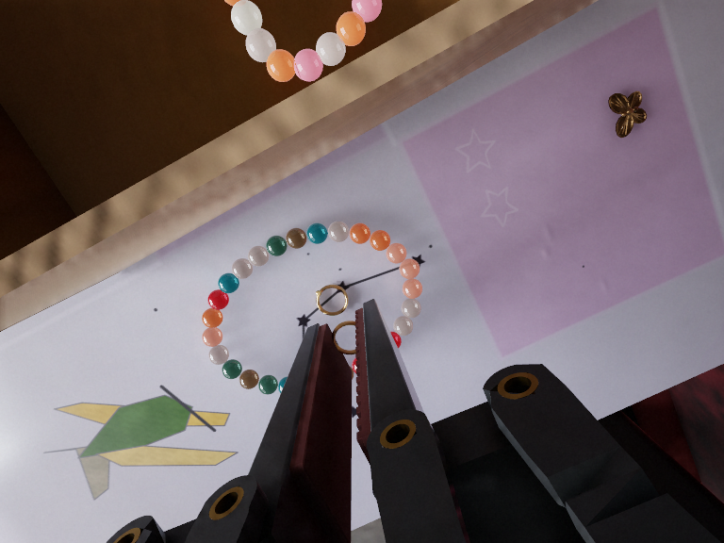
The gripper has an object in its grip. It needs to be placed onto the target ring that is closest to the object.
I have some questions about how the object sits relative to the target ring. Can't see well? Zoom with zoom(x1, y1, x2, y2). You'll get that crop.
zoom(300, 260, 410, 370)
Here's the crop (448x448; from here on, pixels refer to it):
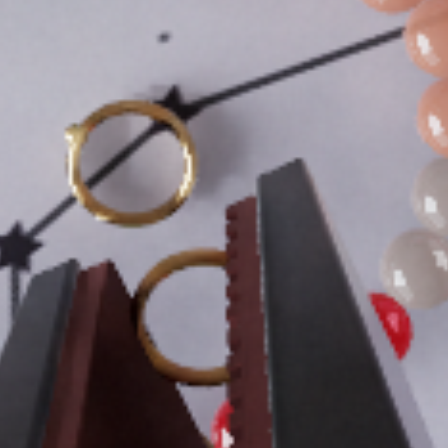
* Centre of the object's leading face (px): [206, 308]
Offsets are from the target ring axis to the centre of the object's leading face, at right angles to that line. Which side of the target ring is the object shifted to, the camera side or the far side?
The far side, 6.4 mm.
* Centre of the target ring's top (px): [127, 165]
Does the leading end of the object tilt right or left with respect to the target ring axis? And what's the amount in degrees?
1 deg left
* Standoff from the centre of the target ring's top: 17.4 mm
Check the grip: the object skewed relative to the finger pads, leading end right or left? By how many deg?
Unclear from this view: somewhere between 10 deg left and 23 deg right. I'd look again from closer, or from another side.
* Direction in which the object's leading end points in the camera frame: [-0.04, -0.30, 0.95]
